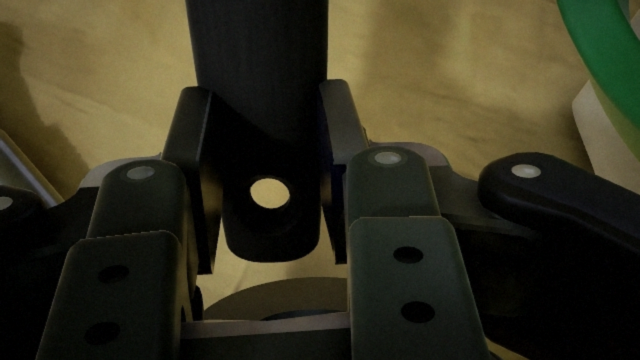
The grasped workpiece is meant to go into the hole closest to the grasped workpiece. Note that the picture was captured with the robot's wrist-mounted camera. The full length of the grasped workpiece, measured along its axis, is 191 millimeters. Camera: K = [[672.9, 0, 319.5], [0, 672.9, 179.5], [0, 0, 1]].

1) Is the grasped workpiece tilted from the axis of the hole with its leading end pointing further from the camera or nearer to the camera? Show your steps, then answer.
If it were straight, the grasped workpiece would be seen about 67° from end-on
It's seen about 62° from end-on
Its back end leans 67 - 62 = 5° nearer to the camera, so its leading end points further from the camera
Answer: further
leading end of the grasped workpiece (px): (273, 252)
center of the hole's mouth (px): (311, 330)
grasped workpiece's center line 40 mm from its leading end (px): (262, 79)
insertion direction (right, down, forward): [0.03, 0.96, 0.29]
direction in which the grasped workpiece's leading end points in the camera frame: [0.03, 0.93, 0.38]
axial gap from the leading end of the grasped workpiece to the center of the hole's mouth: 20.6 mm
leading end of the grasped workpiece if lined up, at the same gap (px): (308, 250)
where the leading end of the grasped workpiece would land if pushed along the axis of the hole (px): (278, 334)
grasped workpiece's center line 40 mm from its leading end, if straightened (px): (263, 75)
